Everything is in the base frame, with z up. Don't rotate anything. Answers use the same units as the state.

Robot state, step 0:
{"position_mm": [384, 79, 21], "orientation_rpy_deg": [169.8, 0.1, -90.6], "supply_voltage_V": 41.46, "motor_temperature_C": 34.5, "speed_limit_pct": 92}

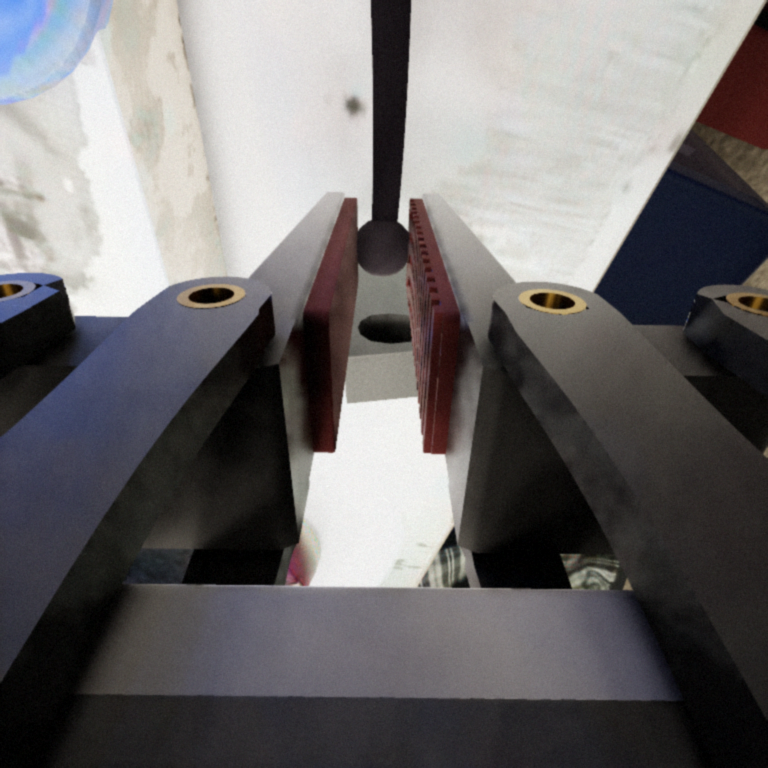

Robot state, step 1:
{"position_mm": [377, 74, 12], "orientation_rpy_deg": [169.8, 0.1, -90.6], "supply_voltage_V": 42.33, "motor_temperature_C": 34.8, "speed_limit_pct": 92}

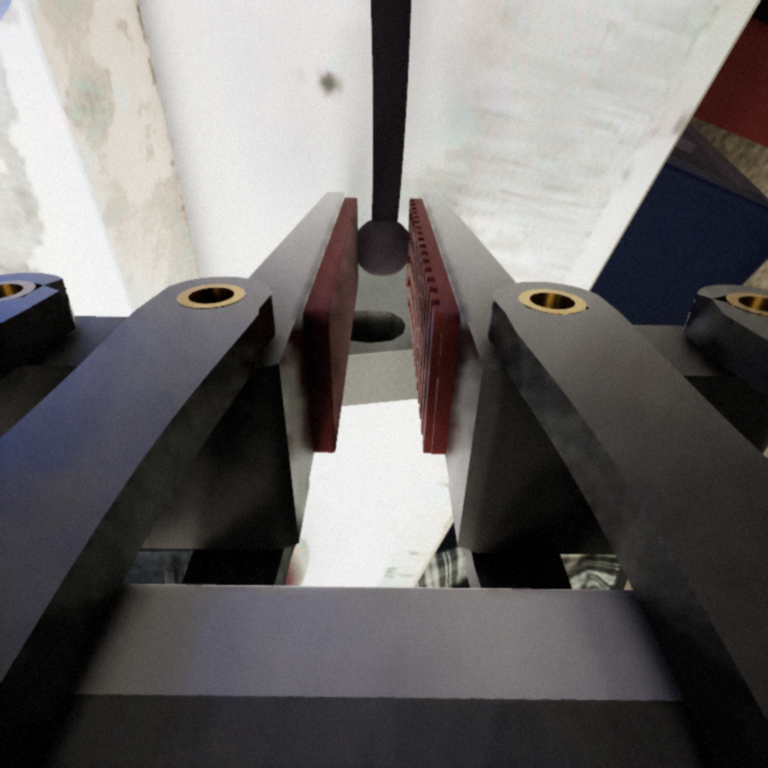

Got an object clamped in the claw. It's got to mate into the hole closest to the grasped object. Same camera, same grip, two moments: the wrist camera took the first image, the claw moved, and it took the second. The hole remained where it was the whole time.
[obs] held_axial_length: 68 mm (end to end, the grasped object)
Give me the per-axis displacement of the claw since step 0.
[-7, -5, -9]

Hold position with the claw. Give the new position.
[377, 74, 12]
